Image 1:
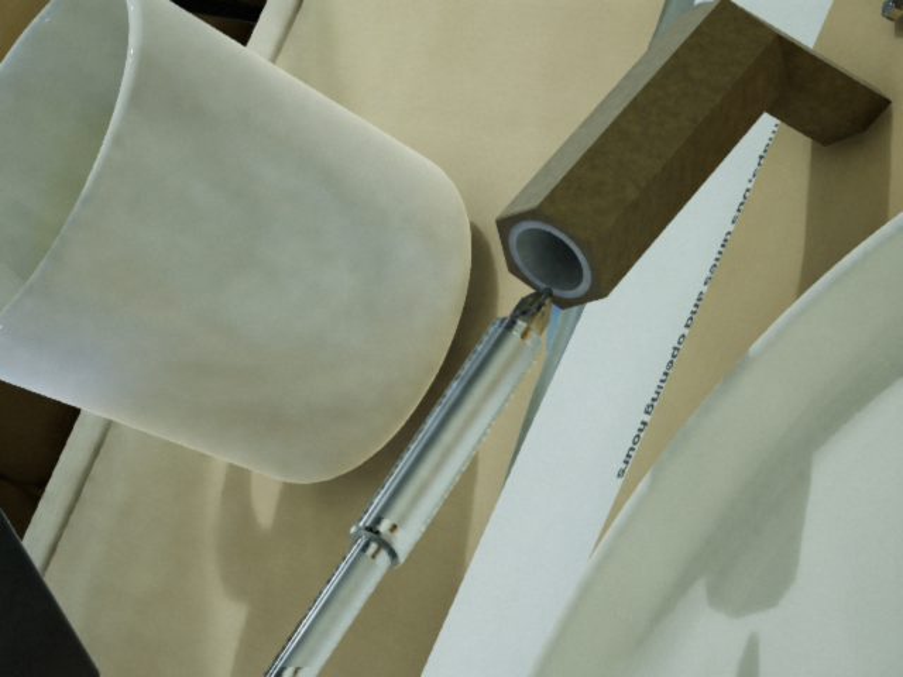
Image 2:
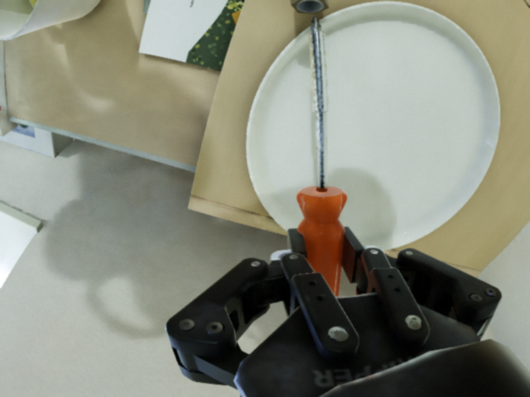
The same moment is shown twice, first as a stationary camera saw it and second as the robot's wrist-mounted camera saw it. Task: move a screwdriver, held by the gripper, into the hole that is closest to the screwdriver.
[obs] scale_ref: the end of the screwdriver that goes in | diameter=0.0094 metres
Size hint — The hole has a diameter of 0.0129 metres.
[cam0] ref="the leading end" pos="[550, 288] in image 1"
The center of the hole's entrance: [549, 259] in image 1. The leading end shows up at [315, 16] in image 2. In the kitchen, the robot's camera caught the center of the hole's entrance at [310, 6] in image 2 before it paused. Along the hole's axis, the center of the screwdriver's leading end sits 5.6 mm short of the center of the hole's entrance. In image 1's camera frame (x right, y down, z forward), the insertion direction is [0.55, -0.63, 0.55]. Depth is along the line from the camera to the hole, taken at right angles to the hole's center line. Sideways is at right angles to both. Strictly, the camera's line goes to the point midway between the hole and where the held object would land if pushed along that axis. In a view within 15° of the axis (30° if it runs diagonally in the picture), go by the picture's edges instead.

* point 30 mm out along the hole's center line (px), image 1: [447, 376]
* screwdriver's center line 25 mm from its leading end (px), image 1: [476, 397]
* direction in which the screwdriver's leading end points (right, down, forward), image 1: [0.47, -0.69, 0.55]
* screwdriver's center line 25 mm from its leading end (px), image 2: [318, 55]
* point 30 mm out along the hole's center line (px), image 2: [313, 51]
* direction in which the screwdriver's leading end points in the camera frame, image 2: [-0.05, -0.95, -0.30]
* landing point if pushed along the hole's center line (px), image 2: [314, 8]
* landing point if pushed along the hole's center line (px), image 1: [568, 267]

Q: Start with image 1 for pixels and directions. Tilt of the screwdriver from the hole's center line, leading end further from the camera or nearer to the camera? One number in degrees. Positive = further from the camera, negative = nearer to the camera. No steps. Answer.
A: 0

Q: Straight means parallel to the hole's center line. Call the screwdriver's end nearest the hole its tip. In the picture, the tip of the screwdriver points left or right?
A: left

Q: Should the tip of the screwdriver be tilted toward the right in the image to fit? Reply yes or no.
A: yes

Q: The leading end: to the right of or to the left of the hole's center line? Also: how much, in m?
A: 0.003 m right

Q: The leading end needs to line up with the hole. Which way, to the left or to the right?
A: left

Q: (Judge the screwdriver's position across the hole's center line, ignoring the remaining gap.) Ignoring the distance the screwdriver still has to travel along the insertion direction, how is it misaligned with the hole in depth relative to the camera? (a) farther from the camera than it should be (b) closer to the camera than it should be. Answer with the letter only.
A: b

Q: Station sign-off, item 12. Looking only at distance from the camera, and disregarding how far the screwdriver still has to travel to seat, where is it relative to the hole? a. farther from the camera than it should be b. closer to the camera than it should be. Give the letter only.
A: b

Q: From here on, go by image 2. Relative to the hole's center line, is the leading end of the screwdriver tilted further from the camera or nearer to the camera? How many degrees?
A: 6° nearer

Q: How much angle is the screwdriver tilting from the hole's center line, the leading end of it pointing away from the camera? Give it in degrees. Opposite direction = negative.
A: -6
